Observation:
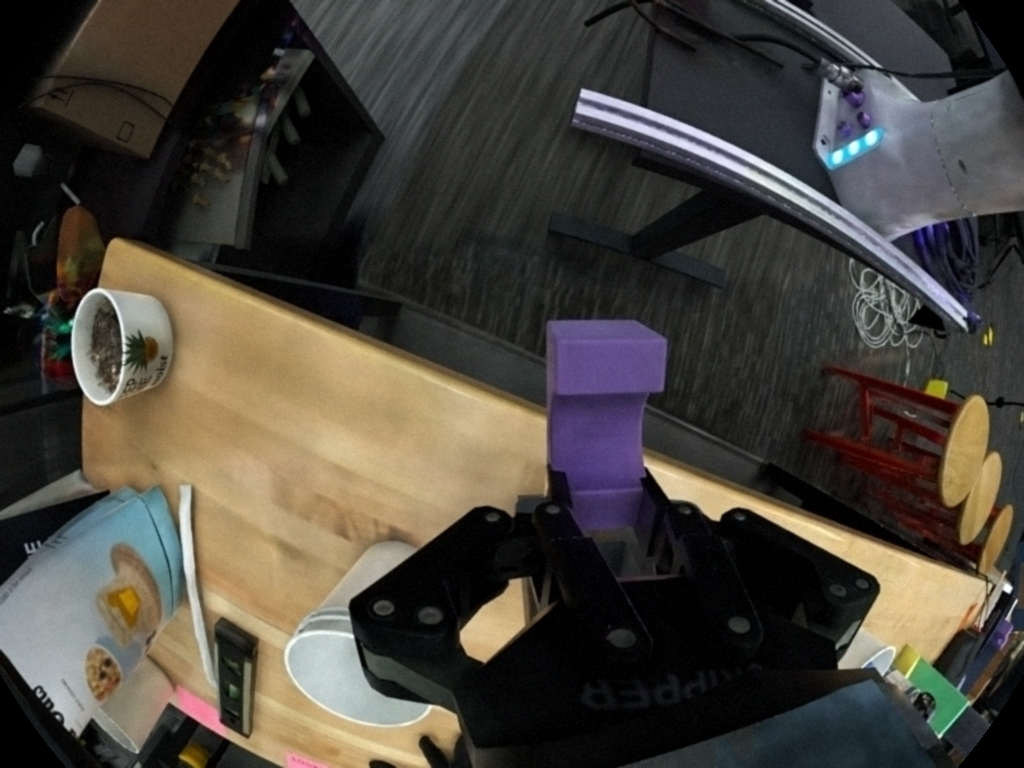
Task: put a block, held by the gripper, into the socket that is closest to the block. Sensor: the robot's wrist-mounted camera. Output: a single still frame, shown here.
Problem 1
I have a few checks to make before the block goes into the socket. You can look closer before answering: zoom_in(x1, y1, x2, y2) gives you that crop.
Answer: zoom_in(380, 200, 810, 630)
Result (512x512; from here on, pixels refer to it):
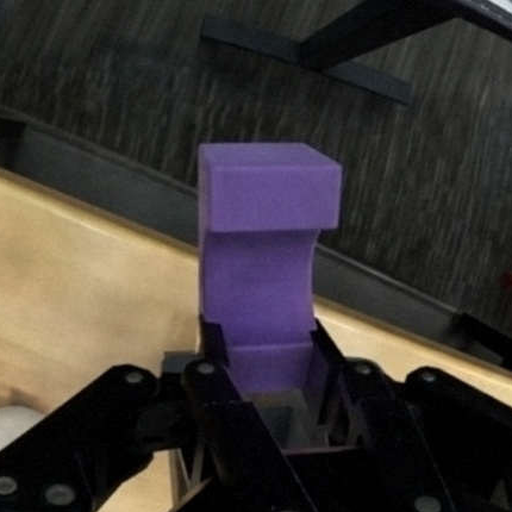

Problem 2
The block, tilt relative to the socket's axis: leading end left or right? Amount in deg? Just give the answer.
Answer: 1 deg left

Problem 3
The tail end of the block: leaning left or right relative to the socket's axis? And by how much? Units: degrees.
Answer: 1 deg right

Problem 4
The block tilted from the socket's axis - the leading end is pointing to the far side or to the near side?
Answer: Far side

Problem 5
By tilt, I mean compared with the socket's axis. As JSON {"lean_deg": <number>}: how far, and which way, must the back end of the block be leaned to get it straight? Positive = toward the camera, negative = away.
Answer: {"lean_deg": -10}

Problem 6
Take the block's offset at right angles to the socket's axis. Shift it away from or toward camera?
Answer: Toward

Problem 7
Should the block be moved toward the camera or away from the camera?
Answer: toward the camera

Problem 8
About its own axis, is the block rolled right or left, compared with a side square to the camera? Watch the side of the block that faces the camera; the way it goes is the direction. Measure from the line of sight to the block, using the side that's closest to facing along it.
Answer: Right

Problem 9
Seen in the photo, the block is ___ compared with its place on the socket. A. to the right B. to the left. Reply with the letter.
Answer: B

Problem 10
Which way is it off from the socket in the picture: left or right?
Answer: Left

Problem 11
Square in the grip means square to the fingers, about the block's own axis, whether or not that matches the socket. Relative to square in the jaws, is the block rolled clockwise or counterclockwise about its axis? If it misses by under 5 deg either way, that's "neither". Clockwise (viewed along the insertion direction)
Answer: neither

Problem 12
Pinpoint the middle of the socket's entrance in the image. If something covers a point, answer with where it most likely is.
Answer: [255, 436]

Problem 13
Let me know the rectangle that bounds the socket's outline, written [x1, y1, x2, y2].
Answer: [198, 405, 321, 472]

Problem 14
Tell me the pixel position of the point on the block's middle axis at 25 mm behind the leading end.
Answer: [257, 300]

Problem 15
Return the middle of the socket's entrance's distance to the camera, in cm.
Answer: 18.9 cm

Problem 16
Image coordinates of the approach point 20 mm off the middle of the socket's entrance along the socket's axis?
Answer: [259, 390]

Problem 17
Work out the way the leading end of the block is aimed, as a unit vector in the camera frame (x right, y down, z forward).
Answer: [0.03, 0.95, 0.31]

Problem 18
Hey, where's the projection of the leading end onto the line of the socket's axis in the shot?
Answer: [261, 366]

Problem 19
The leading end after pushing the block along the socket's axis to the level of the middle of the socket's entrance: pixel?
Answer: [248, 429]
